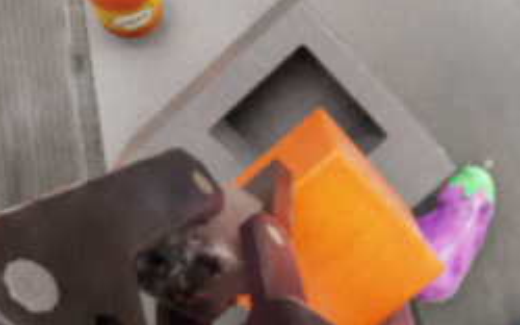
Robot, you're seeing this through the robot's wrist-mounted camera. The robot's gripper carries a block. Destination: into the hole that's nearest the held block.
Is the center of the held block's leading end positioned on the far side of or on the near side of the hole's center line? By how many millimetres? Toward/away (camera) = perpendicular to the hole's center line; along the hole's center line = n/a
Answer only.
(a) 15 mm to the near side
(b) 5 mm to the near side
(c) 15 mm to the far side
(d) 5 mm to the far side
c

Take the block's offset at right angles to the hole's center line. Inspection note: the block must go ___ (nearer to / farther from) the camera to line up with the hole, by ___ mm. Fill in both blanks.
Nearer to, 15 mm

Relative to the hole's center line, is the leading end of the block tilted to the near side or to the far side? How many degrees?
3 degrees to the far side

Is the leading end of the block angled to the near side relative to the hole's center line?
No
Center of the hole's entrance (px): (300, 133)
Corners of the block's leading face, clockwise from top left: (212, 197), (320, 105), (409, 206), (306, 292)
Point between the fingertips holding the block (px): (318, 249)
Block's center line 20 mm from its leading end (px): (318, 227)
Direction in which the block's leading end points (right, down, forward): [-0.12, -0.22, 0.97]
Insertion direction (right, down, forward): [-0.11, -0.27, 0.96]
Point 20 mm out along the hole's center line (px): (303, 153)
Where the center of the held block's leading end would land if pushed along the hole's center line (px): (308, 171)
